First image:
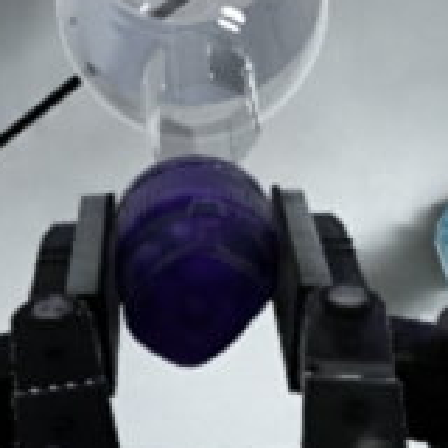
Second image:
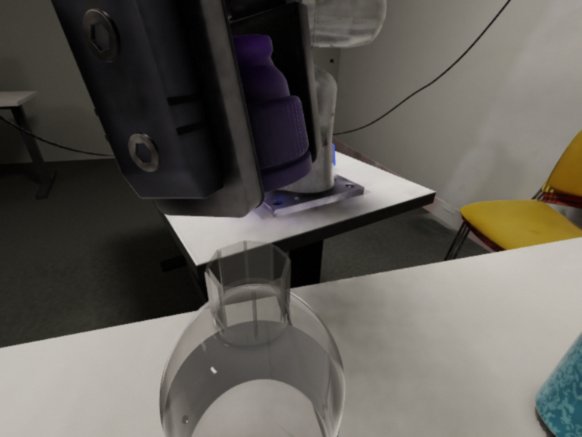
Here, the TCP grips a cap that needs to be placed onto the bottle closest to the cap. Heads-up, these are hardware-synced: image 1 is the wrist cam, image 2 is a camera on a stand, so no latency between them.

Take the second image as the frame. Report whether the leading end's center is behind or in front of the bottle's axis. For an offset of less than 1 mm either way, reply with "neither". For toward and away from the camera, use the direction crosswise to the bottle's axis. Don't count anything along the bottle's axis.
In front

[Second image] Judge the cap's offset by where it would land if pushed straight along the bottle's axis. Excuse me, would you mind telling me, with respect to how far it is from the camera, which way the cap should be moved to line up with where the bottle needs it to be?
Farther from the camera

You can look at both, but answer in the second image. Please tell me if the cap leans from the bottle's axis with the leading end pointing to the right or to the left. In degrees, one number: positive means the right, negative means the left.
10

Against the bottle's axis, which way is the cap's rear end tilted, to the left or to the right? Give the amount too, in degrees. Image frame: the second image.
Left, 10°

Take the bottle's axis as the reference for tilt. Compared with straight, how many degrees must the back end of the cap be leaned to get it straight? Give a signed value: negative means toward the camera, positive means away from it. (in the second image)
-6°

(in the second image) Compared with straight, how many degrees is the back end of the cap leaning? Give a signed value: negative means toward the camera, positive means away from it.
+6°

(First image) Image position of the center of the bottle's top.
(200, 129)

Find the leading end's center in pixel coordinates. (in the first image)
(194, 228)

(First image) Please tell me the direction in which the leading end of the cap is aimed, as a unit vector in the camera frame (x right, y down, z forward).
[-0.04, -0.48, 0.88]

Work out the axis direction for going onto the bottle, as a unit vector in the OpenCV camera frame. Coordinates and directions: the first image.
[-0.05, -0.64, 0.77]

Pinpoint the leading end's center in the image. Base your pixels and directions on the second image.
(248, 177)

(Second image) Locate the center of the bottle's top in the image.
(248, 263)

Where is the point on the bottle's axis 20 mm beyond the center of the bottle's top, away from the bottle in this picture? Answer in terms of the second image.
(245, 205)

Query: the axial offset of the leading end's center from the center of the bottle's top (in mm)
29.9 mm

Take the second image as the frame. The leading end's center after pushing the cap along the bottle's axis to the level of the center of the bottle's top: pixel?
(252, 271)

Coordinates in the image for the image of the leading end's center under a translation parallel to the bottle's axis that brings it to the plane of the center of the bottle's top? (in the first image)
(188, 141)

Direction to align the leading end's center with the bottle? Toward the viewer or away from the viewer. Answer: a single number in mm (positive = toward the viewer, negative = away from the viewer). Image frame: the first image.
3.1

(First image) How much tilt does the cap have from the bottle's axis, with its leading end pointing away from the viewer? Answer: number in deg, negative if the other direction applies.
11
